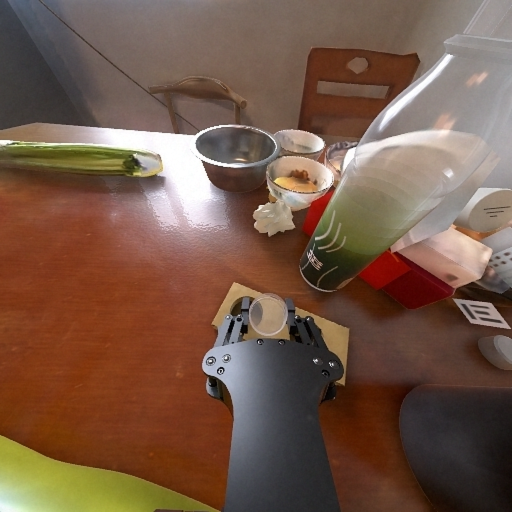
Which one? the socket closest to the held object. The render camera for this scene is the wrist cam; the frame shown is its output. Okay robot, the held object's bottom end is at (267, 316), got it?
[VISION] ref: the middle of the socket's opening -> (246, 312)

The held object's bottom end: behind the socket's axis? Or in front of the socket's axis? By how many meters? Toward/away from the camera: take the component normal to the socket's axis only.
in front, 0.0048 m
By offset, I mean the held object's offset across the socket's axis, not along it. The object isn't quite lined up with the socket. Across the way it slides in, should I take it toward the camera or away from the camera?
away
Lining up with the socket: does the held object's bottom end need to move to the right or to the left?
left
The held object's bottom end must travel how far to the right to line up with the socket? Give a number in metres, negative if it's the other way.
-0.0227
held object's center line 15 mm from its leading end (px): (268, 313)
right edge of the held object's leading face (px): (283, 320)
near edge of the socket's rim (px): (242, 329)
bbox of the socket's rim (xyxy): [229, 296, 263, 330]
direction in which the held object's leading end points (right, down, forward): [-0.01, 0.51, 0.86]
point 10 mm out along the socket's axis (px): (246, 309)
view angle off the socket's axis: 16°
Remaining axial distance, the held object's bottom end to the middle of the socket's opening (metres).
Hard to tell at this size: probably 0.0020 to 0.0230 m. A closer look would settle it.
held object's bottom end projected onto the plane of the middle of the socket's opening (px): (265, 321)
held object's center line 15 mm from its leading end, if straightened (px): (268, 312)
